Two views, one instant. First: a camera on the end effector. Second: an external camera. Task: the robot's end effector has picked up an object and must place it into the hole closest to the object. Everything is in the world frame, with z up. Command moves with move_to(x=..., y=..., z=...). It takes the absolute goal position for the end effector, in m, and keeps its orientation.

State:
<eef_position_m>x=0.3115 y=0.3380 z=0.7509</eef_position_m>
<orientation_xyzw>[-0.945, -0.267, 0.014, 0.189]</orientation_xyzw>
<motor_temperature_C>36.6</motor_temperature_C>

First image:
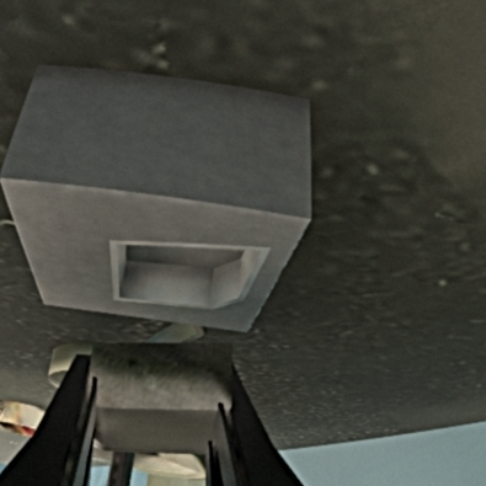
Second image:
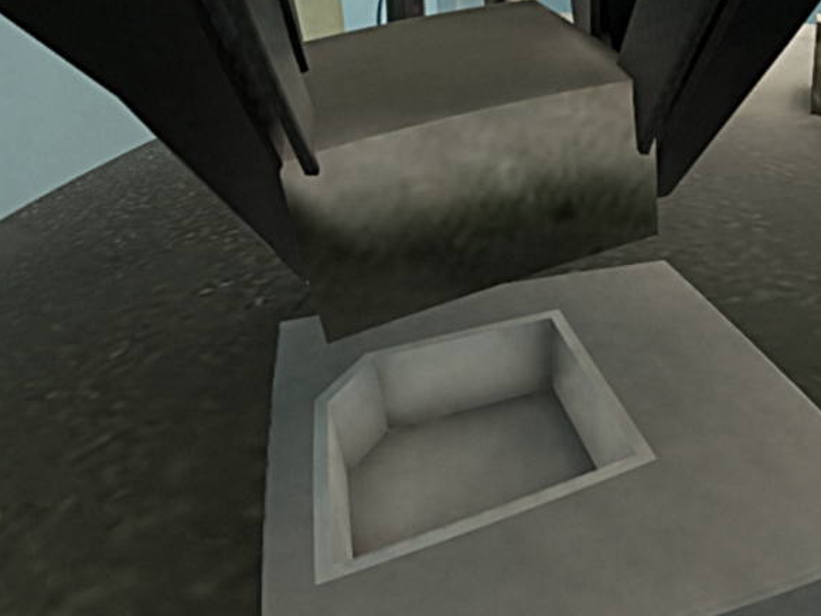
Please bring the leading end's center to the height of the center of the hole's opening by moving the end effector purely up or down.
move_to(x=0.3115, y=0.3380, z=0.7250)

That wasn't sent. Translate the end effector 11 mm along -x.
move_to(x=0.3005, y=0.3380, z=0.7509)
